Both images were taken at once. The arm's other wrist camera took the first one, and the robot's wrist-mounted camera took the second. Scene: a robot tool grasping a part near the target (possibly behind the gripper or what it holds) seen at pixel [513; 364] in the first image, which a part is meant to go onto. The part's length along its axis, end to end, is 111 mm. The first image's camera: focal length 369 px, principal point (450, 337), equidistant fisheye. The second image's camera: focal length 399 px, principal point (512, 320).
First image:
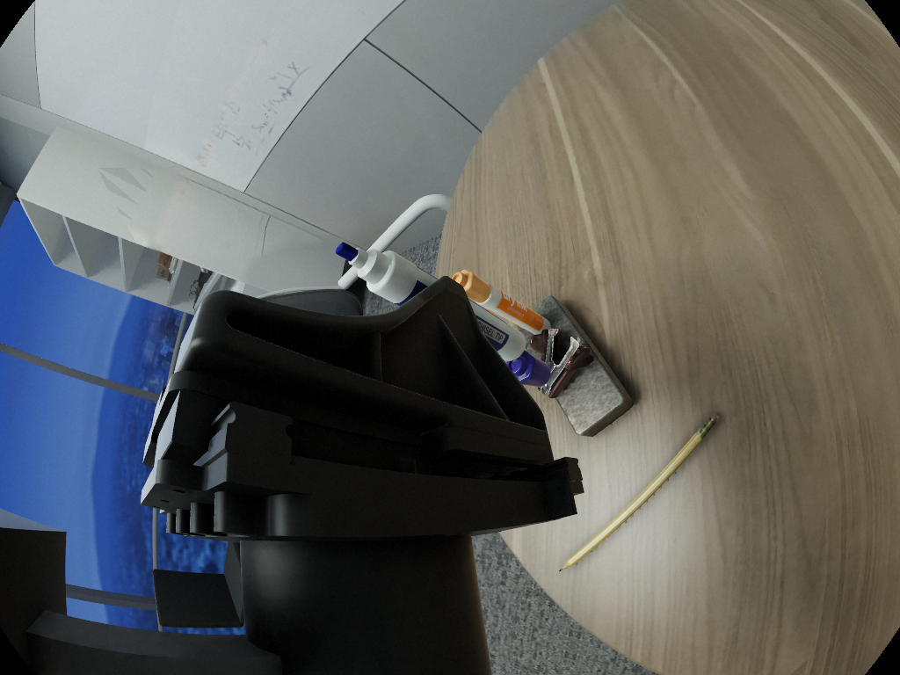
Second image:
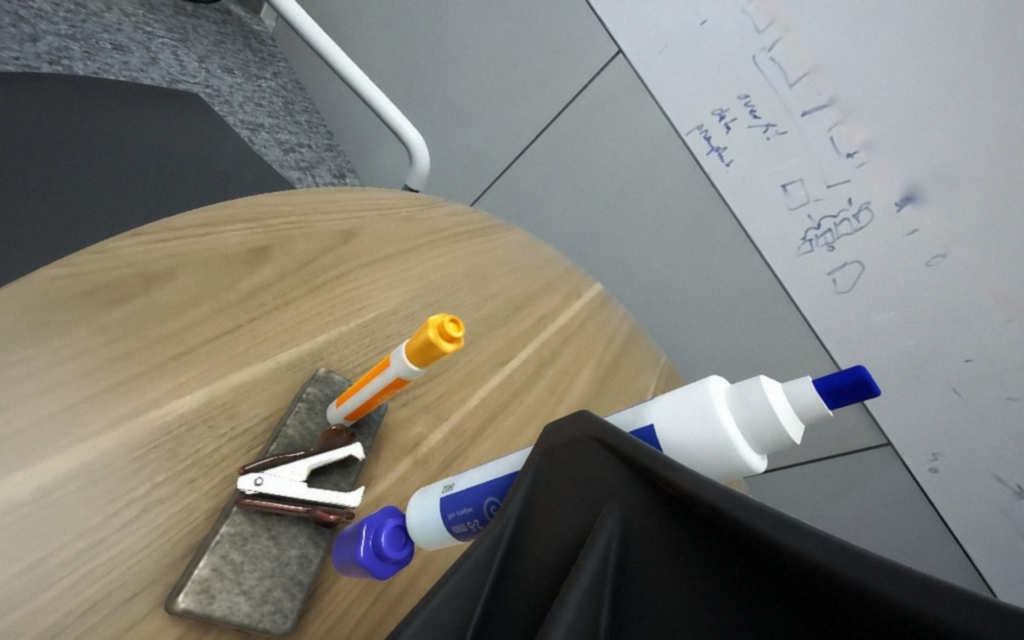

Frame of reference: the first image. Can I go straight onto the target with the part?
Not yet. Tilt the part's tail end 3.7° down in the image, pivoting on its leading end. Move the part 0.009 m down in the image and 0.003 m toward the camera. Then slide it straight on.
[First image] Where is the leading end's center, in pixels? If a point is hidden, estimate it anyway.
(512, 345)
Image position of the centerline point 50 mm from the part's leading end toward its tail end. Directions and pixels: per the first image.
(451, 310)
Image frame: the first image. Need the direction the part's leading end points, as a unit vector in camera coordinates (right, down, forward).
[0.66, 0.33, 0.67]
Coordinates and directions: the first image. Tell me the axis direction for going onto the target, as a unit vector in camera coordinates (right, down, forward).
[0.69, 0.27, 0.68]
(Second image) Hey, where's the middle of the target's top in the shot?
(399, 538)
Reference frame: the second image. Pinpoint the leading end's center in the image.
(430, 517)
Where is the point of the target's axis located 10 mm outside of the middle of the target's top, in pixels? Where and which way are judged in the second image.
(417, 533)
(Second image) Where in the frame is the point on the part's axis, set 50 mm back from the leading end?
(558, 477)
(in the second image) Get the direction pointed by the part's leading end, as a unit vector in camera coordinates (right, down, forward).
[-0.71, 0.45, 0.54]
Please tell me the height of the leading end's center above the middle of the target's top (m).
0.004 m
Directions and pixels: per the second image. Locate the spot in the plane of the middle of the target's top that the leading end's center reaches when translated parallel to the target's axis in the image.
(424, 519)
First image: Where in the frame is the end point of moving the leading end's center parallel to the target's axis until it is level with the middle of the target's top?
(515, 347)
